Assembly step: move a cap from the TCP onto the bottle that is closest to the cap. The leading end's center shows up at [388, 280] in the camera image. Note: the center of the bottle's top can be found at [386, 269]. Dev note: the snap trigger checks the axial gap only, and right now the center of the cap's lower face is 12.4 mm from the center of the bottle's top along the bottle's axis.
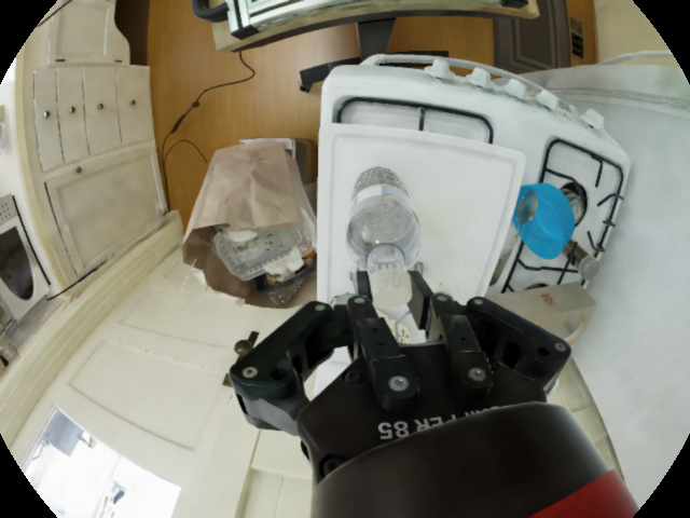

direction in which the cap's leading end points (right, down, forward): [-0.01, -0.80, 0.60]
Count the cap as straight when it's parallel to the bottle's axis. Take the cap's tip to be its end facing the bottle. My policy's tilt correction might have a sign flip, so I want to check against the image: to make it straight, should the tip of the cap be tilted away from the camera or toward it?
The tip should be tilted away from the camera.
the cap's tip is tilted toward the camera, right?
yes
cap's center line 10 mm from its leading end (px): [389, 294]
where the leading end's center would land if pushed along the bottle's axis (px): [387, 269]
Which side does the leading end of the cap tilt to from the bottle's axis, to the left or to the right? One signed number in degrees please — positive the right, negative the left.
-2
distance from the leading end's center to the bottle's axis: 0.6 mm
